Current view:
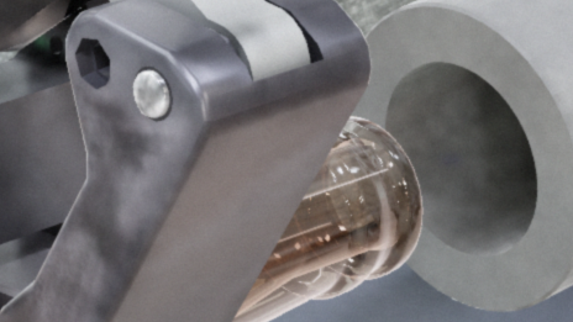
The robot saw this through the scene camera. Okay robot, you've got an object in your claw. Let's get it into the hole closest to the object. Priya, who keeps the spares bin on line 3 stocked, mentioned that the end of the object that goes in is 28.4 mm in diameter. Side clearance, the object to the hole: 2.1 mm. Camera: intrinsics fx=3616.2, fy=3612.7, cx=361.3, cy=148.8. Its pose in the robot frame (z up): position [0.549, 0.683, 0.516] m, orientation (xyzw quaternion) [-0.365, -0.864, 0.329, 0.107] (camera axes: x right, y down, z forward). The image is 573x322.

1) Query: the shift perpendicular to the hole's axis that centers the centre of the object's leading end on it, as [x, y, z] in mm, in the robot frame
[-0.5, 2.9, 1.4]

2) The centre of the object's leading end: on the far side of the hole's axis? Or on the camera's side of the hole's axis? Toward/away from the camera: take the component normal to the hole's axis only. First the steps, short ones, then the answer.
Leading end at (368,193), hole at (459,159)
Gap along the axis ≈ 17.8 mm
Pushed straight in, it lands at (444,157)
Its miss has a component of 12.7 px away from the camera
Scale that way ≈ 4.2 px/mm
Offset = 12.7 / 4.2 = 3.0 mm
Final answer: Far side

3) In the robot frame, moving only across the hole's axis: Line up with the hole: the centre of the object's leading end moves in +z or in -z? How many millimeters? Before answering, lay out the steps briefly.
Move down in the image ≈ 1.3 mm, along [0.21, 0.77, -0.60]
Move away from the camera ≈ -3.0 mm, along [0.26, -0.63, -0.73]
z: 1.3 × -0.6 + -3.0 × -0.73 = 1.4 mm
Final answer: +z, 1.4 mm

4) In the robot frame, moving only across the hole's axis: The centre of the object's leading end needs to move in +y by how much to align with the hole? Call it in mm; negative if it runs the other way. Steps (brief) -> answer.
Move down in the image ≈ 1.3 mm, along [0.21, 0.77, -0.60]
Move away from the camera ≈ -3.0 mm, along [0.26, -0.63, -0.73]
y: 1.3 × 0.77 + -3.0 × -0.63 = 2.9 mm
Final answer: +2.9

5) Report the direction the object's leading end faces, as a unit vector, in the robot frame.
[-0.91, 0.03, -0.42]

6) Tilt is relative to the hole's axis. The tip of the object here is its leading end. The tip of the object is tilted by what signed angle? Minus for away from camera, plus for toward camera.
-3°

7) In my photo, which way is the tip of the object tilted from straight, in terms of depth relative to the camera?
Away from the camera

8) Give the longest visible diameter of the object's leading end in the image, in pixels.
162 px

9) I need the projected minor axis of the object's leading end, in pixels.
112 px

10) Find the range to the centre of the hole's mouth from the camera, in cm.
57.5 cm

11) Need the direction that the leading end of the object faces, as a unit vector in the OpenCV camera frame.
[0.69, -0.22, 0.69]
